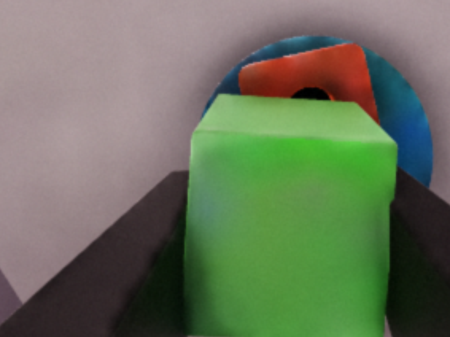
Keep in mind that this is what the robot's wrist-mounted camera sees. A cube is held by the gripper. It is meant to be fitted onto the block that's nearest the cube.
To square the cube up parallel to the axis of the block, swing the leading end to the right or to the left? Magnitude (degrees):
left, 1 deg

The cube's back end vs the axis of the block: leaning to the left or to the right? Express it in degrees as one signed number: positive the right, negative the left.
-1
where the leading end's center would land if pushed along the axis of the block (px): (283, 165)

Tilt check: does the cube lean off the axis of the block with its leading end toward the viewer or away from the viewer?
toward

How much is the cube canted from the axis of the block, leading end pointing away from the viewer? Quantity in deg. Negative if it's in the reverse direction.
-4

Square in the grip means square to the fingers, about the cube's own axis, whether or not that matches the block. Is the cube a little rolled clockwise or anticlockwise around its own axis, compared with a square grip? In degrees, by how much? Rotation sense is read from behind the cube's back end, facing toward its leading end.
clockwise, 5 deg
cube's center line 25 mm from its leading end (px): (288, 232)

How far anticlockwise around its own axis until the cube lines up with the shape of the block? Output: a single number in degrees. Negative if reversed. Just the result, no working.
16

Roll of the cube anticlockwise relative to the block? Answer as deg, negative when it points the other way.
-16

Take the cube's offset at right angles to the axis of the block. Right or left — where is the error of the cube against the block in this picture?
Left

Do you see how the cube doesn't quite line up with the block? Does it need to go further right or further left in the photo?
It needs to go further right.
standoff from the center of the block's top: 1.3 mm
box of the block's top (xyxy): [234, 40, 410, 290]
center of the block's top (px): (322, 162)
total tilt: 4 deg
